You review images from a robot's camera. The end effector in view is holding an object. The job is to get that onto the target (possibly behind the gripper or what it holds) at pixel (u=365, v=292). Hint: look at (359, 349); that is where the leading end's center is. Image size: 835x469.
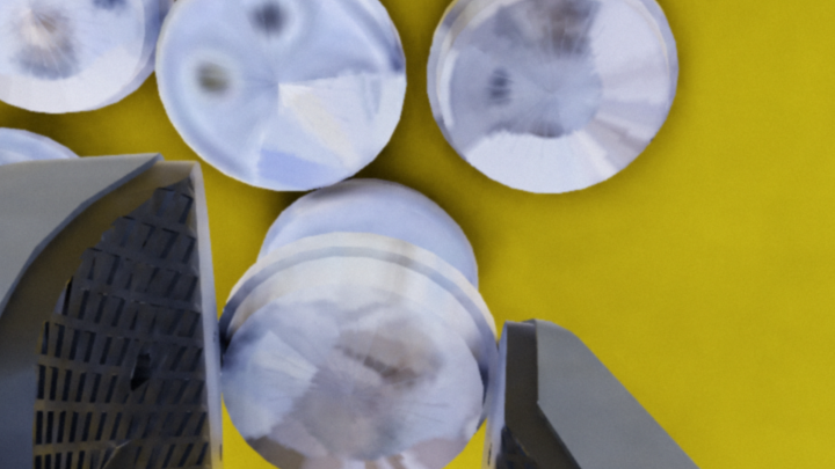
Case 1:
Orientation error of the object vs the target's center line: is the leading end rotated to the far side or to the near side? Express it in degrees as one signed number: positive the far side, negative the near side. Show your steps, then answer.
Leading end at (359, 349)
10 mm back along its center line: (346, 421)
If it were straight, that would be at (346, 422)
The difference has a component of 1.7 px to the near side
At about 8.92 px/mm, that's 1.7 / 8.92 = 0.2 mm
Its tail end leans asin(0.2 / 10) = 1° that way, so its leading end points to the far side
Answer: 1
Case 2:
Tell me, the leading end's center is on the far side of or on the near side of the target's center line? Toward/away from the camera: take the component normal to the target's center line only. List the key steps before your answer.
Leading end at (359, 349), target at (365, 292)
Gap along the axis ≈ 22.0 mm
Pushed straight on, it lands at (379, 227)
Its miss has a component of 67.0 px to the near side
Scale that way ≈ 7.38 px/mm
Offset = 67.0 / 7.38 = 9.1 mm
Answer: Near side
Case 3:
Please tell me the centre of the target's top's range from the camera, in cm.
11.9 cm
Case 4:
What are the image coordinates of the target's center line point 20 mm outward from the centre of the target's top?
(345, 407)
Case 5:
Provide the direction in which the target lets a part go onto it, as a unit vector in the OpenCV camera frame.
[0.07, -0.52, 0.85]
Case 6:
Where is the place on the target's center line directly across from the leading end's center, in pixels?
(343, 421)
